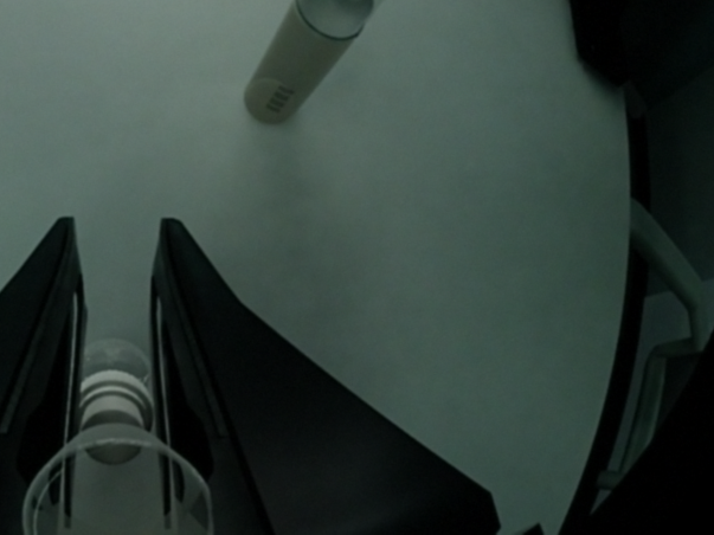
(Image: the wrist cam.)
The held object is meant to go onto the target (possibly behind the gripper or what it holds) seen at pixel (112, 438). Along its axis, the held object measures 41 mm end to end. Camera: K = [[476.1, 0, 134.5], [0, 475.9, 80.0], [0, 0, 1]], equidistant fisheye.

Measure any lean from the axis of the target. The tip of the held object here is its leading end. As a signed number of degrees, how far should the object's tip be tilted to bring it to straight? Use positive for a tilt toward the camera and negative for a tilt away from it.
+12°
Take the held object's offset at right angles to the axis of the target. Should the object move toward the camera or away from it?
toward
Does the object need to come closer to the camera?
Yes.
